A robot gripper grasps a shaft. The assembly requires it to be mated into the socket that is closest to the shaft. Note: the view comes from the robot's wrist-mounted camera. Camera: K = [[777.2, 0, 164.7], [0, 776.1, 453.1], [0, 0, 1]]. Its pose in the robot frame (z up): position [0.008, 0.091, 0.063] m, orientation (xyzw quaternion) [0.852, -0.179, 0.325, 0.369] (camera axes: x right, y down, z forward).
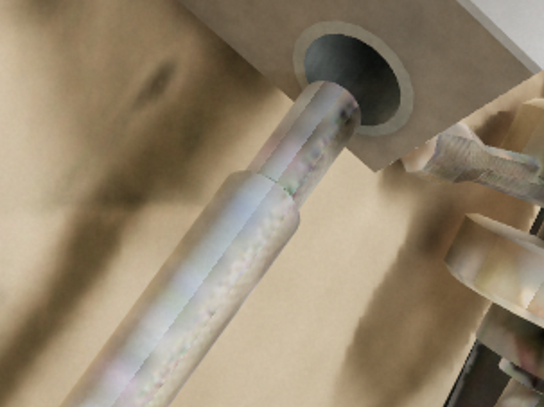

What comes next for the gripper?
Shift the shaft 7.0 mm to the near side. Then push it straight in.

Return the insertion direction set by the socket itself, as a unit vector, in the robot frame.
[0.87, 0.49, 0.00]

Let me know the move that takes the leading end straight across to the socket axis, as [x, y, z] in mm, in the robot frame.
[-2.8, 4.9, 4.1]

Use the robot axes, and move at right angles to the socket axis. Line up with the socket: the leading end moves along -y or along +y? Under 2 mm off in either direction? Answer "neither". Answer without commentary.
+y

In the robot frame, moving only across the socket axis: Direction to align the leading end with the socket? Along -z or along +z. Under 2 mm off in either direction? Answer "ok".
+z

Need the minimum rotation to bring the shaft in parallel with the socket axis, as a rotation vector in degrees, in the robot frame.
[1, -1, 0]
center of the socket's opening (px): [350, 83]
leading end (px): [331, 108]
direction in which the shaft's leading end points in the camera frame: [0.58, -0.81, 0.02]

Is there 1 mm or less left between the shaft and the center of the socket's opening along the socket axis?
yes
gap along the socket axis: 0.8 mm
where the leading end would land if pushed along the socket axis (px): [334, 104]
